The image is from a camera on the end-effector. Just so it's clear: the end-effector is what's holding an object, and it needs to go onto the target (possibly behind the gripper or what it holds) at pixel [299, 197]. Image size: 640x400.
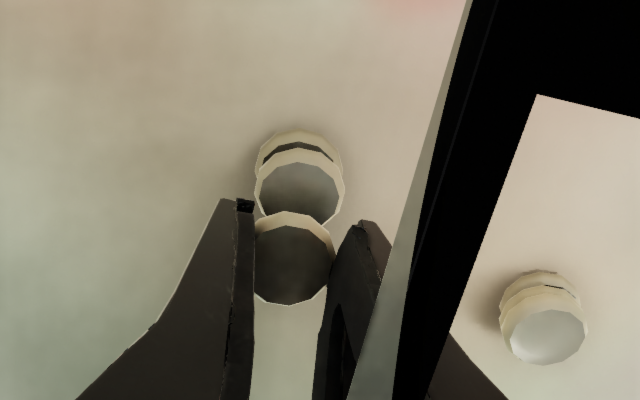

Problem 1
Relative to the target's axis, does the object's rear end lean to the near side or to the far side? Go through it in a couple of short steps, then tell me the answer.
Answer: Leading end at [286, 254]
10 mm back along its center line: [289, 282]
If it were straight, that would be at [282, 291]
The difference has a component of 9.2 px to the near side
At about 5.14 px/mm, that's 9.2 / 5.14 = 1.8 mm
Its rear end leans asin(1.8 / 10) = 10° that way, so its leading end points to the far side
Answer: Near side
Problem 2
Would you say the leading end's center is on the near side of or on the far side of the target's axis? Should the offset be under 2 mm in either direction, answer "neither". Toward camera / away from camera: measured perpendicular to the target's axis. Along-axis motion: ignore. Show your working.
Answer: Leading end at [286, 254], target at [299, 197]
Gap along the axis ≈ 12.5 mm
Pushed straight on, it lands at [289, 213]
Its miss has a component of 17.4 px to the far side
Scale that way ≈ 4.73 px/mm
Offset = 17.4 / 4.73 = 3.7 mm
Answer: Far side
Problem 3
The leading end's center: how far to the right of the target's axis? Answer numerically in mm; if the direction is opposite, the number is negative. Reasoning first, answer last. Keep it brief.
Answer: Leading end at [286, 254], target at [299, 197]
Gap along the axis ≈ 12.5 mm
Pushed straight on, it lands at [289, 213]
Its miss has a component of 8.2 px left
Scale that way ≈ 5.57 px/mm
Offset = 8.2 / 5.57 = 1.5 mm
Answer: -1.5
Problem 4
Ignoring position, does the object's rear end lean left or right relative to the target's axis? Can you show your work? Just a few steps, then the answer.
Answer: Leading end at [286, 254]
10 mm back along its center line: [289, 282]
If it were straight, that would be at [282, 291]
The difference has a component of 5.8 px right
At about 6.5 px/mm, that's 5.8 / 6.5 = 0.9 mm
Its rear end leans asin(0.9 / 10) = 5° that way, so its leading end points left
Answer: Right
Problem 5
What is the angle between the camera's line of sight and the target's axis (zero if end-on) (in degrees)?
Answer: 31°
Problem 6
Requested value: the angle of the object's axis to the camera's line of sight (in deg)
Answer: 26°
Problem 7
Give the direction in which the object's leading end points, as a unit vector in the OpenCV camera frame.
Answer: [-0.09, -0.36, 0.93]
